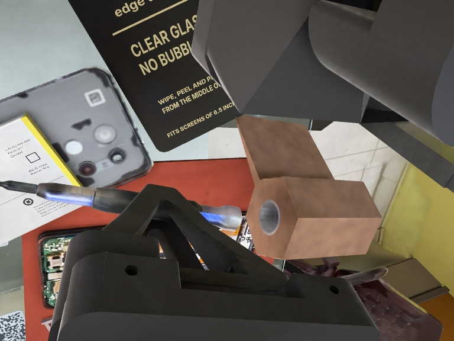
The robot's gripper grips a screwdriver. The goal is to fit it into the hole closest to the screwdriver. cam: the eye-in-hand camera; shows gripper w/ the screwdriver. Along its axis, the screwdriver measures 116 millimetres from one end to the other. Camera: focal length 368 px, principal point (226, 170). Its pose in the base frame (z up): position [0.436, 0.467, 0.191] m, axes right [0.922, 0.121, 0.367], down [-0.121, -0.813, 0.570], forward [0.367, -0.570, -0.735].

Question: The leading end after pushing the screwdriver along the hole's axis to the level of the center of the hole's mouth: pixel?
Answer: (271, 219)

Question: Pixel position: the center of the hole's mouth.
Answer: (269, 217)

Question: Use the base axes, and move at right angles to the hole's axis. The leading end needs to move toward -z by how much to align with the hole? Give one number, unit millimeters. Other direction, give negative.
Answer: 2.2

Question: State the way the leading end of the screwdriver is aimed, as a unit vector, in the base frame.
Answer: [0.95, -0.23, 0.18]

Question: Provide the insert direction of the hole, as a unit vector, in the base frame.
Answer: [0.98, -0.22, 0.00]

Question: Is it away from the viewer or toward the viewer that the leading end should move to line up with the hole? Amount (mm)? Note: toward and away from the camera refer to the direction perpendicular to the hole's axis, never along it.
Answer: Away, 2.1 mm

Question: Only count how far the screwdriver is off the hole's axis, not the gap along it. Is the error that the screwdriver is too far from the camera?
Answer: No

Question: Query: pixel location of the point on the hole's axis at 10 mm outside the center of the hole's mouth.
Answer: (253, 217)

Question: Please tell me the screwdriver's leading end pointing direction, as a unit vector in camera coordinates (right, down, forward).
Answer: [0.92, 0.18, 0.35]

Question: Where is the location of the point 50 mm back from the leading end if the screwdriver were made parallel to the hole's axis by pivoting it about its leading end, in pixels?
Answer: (136, 219)

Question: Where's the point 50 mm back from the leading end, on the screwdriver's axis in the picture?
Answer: (135, 204)

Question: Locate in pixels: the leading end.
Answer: (236, 219)

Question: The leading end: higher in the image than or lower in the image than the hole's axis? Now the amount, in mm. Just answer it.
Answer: Lower, 0.9 mm

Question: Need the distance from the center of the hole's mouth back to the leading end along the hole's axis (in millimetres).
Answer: 21.1 mm

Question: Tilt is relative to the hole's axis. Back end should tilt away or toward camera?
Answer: toward

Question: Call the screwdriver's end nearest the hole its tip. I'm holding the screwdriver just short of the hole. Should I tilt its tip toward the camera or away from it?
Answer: Away from the camera.

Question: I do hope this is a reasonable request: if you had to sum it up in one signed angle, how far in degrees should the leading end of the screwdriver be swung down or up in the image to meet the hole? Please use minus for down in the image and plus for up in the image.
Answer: +8°

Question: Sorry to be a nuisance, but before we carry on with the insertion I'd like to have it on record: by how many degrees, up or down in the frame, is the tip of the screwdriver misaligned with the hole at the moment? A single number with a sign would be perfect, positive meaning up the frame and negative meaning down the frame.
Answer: -8°

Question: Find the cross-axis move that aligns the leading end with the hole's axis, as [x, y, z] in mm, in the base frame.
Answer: [-0.2, -0.7, -2.2]
